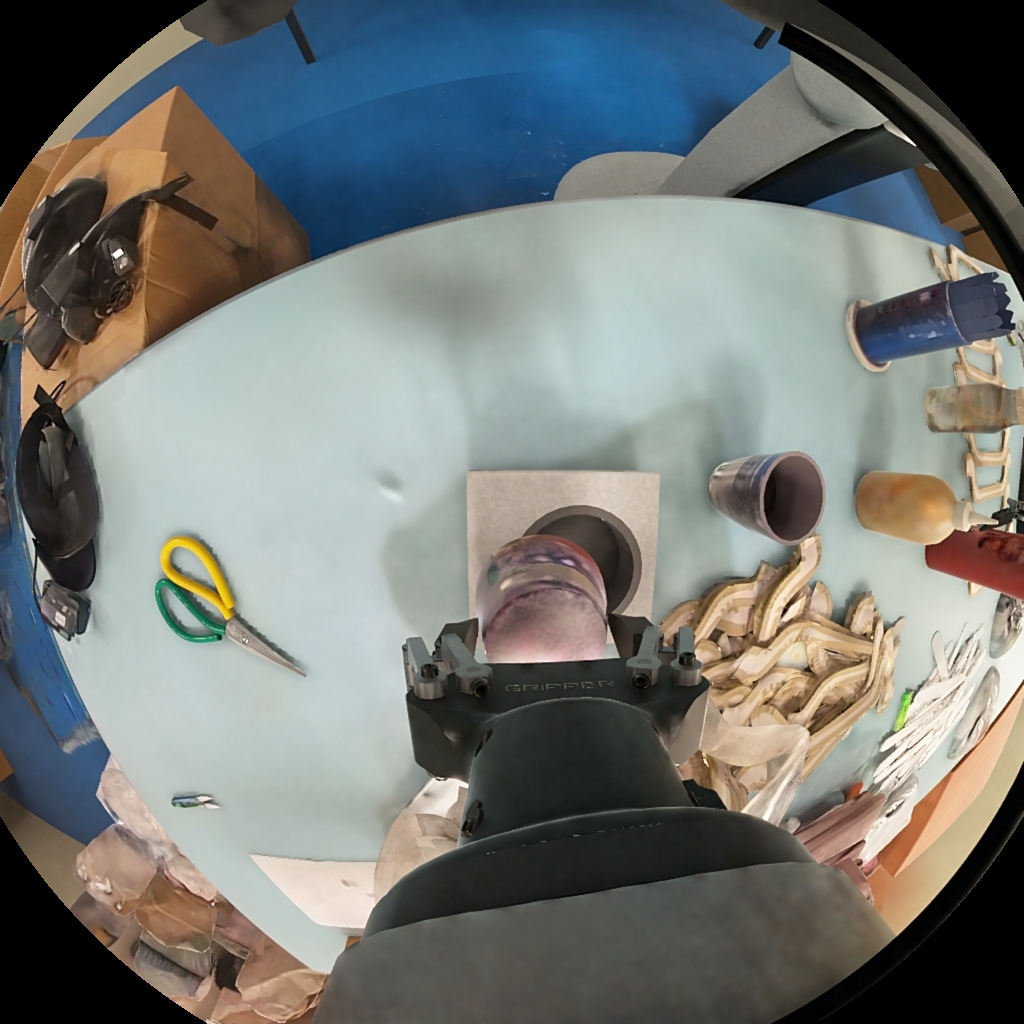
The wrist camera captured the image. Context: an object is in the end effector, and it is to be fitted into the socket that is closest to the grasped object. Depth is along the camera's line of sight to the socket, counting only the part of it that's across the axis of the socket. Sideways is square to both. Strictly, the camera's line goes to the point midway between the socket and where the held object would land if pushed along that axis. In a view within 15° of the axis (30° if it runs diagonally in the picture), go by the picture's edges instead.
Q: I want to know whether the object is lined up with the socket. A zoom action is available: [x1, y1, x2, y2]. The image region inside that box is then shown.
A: [340, 430, 650, 740]
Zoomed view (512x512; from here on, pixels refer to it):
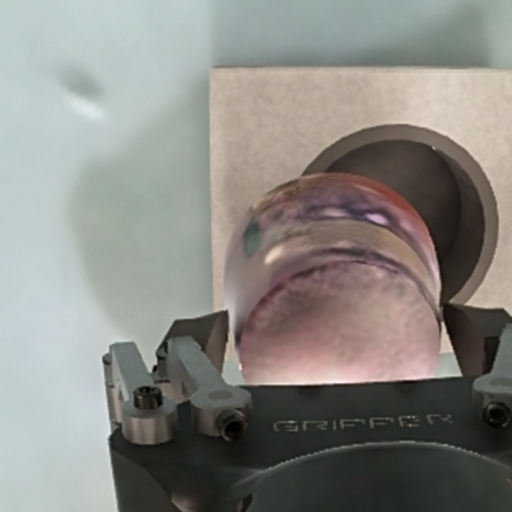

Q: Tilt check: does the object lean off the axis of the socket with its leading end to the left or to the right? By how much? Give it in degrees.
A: right, 4°

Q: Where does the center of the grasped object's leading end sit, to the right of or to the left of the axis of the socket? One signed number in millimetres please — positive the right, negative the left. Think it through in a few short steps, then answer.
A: Leading end at x=330, y=276, socket at x=393, y=235
Gap along the axis ≈ 35.0 mm
Pushed straight in, it lands at x=321, y=250
Its miss has a component of 70.6 px to the left
Scale that way ≈ 2.3 px/mm
Offset = 70.6 / 2.3 = 30.7 mm
=> -30.7

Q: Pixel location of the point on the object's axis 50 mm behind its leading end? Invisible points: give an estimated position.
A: x=338, y=338

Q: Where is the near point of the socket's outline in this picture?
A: x=350, y=150

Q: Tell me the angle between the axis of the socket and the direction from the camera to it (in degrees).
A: 20°

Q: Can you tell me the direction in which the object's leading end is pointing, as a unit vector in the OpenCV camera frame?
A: [0.01, -0.20, 0.98]

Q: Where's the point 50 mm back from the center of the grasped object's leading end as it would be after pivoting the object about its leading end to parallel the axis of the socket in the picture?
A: x=346, y=327

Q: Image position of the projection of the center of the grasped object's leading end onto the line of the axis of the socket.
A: x=411, y=259
